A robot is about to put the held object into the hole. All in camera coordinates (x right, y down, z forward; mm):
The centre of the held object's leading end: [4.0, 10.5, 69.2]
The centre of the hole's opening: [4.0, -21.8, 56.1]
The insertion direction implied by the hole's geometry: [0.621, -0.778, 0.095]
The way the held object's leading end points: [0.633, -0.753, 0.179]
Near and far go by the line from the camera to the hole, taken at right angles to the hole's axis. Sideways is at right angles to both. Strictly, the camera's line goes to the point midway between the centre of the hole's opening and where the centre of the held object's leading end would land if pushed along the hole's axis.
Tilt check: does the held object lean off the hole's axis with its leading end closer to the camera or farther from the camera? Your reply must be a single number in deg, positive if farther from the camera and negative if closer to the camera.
4.8

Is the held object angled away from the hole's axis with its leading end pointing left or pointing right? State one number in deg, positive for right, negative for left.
1.5

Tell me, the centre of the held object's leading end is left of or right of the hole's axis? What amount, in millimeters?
20.2 mm right

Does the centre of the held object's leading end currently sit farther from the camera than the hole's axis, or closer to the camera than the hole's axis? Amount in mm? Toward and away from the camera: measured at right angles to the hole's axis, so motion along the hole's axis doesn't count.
15.3 mm farther
